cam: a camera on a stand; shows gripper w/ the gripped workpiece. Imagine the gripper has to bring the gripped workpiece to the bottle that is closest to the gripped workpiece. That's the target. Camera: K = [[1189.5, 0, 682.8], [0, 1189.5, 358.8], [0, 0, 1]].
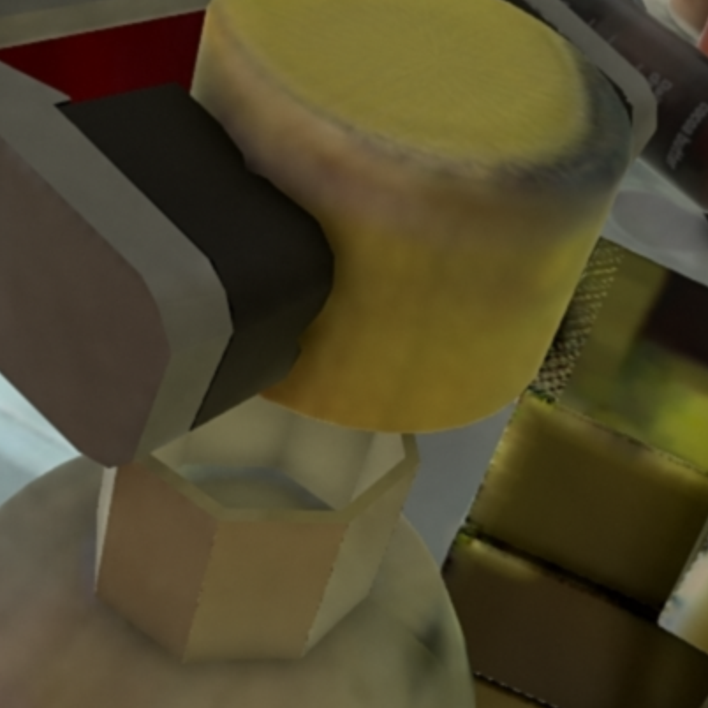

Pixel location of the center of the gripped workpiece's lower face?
(361, 300)

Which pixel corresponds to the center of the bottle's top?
(274, 412)

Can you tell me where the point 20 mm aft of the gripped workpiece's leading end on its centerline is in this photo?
(422, 114)

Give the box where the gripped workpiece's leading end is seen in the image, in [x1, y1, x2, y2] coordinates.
[157, 183, 540, 441]

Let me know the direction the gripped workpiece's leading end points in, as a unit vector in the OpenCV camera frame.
[-0.40, 0.71, 0.58]

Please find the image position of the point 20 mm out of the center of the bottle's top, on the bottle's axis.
(319, 248)

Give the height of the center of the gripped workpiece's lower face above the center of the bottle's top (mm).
14.6 mm

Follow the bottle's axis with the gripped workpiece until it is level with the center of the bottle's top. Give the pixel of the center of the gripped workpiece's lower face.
(326, 413)

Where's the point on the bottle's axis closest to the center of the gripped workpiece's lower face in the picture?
(306, 296)

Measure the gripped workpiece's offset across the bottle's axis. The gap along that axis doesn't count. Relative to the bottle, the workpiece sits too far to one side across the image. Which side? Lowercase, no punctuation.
right

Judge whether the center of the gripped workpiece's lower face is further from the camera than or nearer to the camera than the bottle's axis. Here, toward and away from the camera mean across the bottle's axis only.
Further

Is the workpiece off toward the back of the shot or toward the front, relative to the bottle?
Toward the back

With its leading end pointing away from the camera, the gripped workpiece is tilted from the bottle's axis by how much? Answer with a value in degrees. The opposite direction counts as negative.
0
